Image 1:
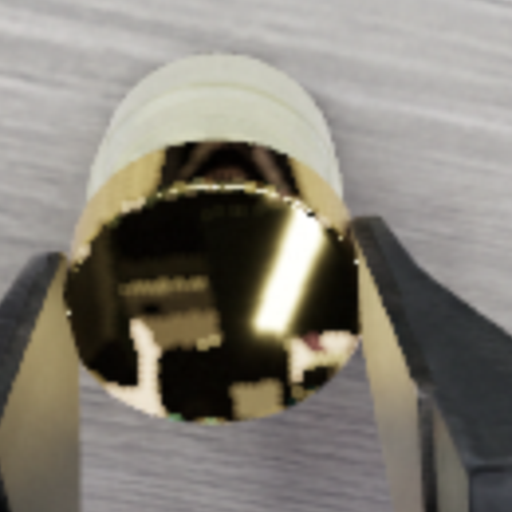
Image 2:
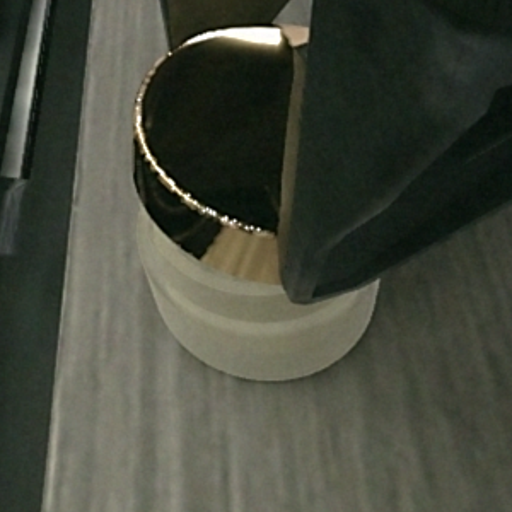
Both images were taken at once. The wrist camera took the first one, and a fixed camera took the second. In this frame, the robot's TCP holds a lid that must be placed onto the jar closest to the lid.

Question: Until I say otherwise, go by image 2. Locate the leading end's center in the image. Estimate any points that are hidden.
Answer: (267, 166)
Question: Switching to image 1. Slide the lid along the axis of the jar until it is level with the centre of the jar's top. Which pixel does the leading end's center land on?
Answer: (217, 249)
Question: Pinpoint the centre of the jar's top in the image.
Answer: (213, 232)
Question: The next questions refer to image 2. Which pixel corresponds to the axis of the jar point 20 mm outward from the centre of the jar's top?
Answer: (247, 134)
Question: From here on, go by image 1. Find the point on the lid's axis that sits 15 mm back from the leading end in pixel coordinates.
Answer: (217, 312)
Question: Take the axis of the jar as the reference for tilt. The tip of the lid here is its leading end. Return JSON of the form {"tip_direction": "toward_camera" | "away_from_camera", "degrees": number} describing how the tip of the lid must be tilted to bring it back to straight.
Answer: {"tip_direction": "away_from_camera", "degrees": 11}
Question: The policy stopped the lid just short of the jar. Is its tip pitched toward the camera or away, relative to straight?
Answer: Its tip is pitched toward the camera.
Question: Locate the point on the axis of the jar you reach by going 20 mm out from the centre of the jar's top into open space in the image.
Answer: (210, 276)
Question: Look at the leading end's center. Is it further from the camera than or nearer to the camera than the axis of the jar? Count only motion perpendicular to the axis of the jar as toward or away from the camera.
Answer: further
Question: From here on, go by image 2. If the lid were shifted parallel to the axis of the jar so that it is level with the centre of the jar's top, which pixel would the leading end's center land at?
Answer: (268, 184)
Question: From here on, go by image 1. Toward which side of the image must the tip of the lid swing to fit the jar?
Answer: Right
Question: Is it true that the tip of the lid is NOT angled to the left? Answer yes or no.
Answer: no
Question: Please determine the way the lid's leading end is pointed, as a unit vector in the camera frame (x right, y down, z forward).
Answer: [-0.08, -0.50, 0.86]
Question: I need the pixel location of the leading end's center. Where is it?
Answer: (216, 263)
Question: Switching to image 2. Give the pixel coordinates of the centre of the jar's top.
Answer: (251, 190)
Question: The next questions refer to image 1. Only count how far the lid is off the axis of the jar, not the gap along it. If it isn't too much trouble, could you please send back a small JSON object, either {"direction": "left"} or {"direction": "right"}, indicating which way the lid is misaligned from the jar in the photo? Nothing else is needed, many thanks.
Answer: {"direction": "right"}
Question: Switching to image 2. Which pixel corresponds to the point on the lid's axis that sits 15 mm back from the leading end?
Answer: (280, 117)
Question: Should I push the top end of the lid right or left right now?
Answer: Left
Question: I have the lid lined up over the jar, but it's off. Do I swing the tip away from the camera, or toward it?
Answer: Away from the camera.
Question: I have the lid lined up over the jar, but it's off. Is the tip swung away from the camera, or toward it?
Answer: Toward the camera.
